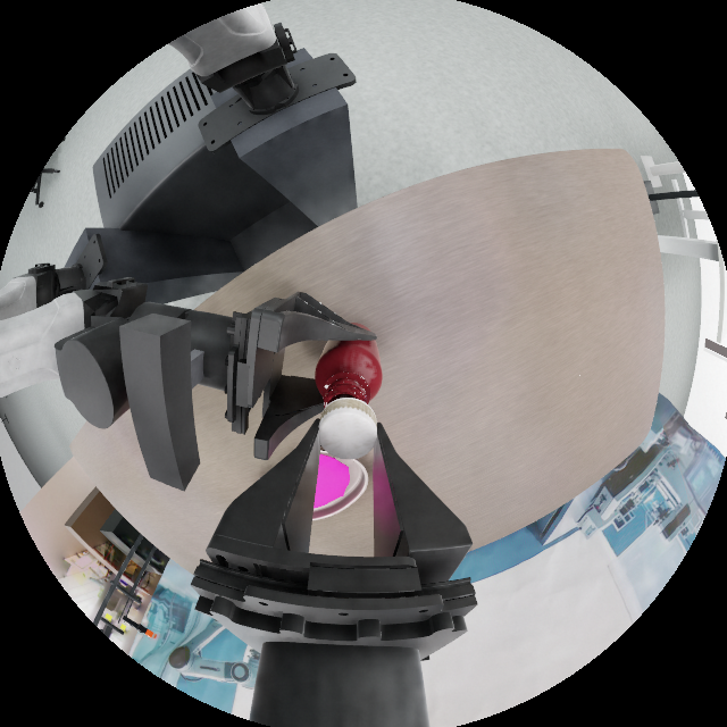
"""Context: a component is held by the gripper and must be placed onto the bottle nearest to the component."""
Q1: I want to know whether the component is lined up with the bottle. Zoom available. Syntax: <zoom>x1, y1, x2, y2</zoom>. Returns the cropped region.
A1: <zoom>290, 340, 410, 460</zoom>
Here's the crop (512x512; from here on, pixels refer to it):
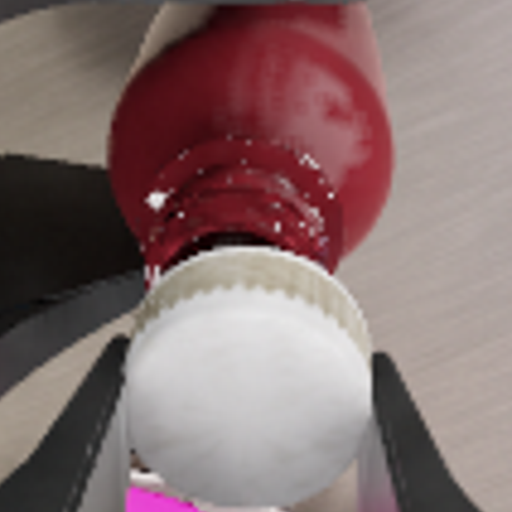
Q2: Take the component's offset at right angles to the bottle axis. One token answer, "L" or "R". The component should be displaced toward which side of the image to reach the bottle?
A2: L
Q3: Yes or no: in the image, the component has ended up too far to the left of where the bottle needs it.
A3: No
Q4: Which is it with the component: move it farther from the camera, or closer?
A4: Move it farther from the camera, 4 mm.
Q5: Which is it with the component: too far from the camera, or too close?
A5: Too close to the camera, 4 mm.
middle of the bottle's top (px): (232, 296)
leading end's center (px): (250, 351)
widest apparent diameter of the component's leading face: 238 px
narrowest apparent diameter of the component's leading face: 198 px
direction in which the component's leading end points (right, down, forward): [0.00, -0.33, 0.94]
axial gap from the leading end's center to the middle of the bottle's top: 20 mm
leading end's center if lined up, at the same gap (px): (223, 376)
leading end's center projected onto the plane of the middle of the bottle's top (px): (257, 272)
